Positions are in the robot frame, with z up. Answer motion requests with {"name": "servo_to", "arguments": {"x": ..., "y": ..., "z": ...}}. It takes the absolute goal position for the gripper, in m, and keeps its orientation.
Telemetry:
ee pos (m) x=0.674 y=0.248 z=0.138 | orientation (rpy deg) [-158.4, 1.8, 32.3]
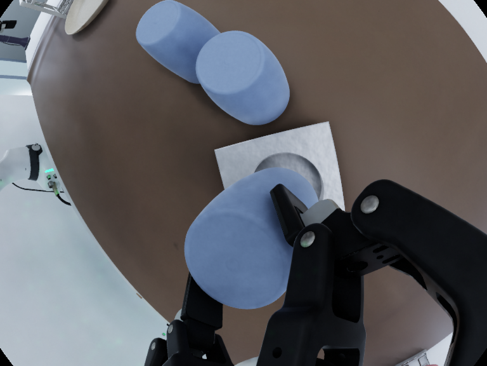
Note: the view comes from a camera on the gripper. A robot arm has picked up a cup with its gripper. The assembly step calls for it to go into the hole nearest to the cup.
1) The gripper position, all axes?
x=0.674 y=0.248 z=0.138
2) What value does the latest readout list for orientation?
[-158.4, 1.8, 32.3]
